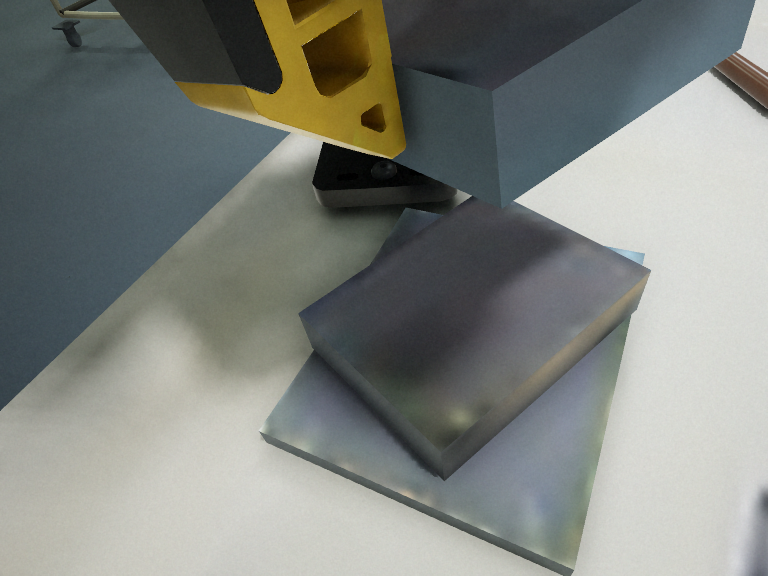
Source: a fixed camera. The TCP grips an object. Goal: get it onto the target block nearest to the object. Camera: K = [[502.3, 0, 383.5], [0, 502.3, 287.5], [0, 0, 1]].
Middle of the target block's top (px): (470,292)
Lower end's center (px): (493,86)
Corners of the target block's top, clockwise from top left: (297,312), (487,184), (651,270), (443,461)
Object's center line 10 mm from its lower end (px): (490,45)
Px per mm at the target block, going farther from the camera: 2.3
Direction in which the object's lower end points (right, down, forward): [0.23, 0.62, 0.75]
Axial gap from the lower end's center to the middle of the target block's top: 65 mm
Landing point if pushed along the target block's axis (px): (487,275)
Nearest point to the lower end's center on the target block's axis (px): (469,104)
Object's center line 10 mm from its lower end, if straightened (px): (495,43)

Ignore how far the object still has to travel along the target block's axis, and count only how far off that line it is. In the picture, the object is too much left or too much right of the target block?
Too much right

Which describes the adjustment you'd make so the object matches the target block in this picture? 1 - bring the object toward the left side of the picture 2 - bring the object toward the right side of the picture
1

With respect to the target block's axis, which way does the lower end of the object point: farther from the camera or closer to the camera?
Farther

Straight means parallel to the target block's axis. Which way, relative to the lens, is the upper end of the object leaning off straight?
Toward the lens

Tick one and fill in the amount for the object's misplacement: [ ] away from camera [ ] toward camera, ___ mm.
Away from camera, 8 mm
